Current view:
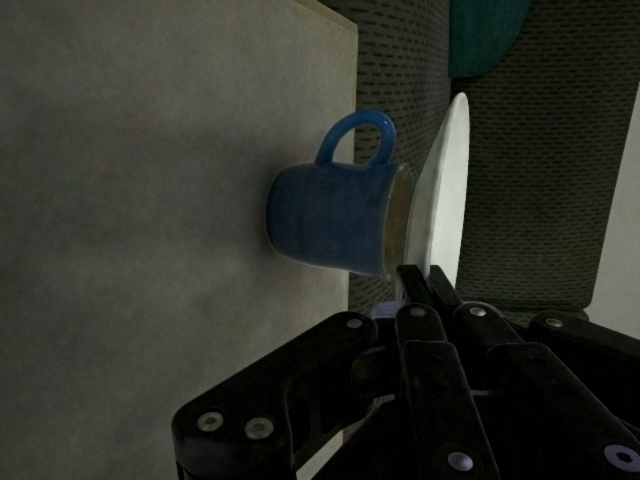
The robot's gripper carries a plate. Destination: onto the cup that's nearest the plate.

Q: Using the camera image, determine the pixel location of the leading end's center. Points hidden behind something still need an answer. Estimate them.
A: (418, 238)
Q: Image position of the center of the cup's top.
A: (400, 222)
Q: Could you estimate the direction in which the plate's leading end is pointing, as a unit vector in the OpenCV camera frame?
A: [-0.92, -0.11, 0.37]
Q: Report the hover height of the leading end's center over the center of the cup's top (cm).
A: 1.1 cm
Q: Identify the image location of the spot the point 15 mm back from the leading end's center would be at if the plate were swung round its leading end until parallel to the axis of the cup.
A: (448, 242)
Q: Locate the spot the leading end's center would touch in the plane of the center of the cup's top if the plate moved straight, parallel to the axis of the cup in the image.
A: (396, 236)
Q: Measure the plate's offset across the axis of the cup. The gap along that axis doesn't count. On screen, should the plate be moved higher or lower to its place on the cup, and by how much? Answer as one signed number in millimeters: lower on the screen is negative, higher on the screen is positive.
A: +7 mm
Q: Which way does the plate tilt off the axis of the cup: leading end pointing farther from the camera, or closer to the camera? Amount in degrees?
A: 0 deg
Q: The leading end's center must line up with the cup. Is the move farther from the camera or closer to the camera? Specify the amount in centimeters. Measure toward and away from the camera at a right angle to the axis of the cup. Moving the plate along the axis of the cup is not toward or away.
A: Hard to tell from this view: somewhere between 0.2 cm farther and 1.3 cm farther. I'd look again from closer, or from another side.
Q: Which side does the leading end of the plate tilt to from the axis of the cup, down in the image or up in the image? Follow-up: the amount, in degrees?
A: 0 deg
